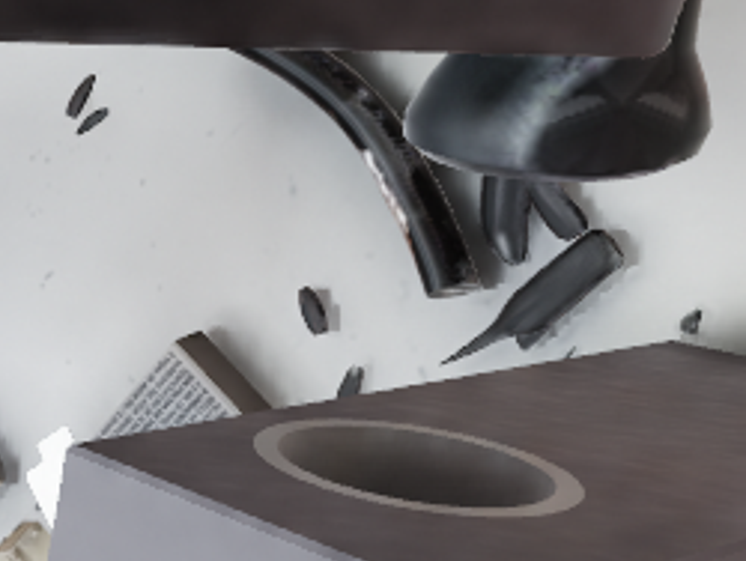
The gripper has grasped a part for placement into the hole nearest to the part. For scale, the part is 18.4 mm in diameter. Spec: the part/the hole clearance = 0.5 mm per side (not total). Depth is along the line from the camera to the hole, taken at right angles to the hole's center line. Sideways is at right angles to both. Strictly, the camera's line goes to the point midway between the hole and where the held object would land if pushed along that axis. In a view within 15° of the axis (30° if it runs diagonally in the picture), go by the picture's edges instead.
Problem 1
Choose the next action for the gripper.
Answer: Tilt the part's tail end 8° away from the camera, pivoting on its leading end. Shift the part 2.8 mm left and 3.1 mm towards the camera. Then guide it straight in.
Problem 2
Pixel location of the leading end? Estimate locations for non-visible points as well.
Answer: (541, 158)
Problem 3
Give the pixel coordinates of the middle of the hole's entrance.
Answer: (411, 463)
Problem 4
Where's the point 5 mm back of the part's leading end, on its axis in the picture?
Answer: (560, 86)
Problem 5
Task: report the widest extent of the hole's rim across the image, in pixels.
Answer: 283 px
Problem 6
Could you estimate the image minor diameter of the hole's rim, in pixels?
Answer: 70 px
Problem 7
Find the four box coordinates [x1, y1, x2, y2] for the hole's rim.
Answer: [276, 425, 556, 508]
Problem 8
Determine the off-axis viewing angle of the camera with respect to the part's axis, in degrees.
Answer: 76°
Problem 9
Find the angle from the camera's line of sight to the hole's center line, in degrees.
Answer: 74°
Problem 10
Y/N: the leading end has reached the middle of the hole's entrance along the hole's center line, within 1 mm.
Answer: no
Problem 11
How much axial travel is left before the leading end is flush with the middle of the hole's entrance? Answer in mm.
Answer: 23.0 mm
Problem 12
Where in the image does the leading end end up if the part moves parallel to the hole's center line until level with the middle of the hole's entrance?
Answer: (455, 459)
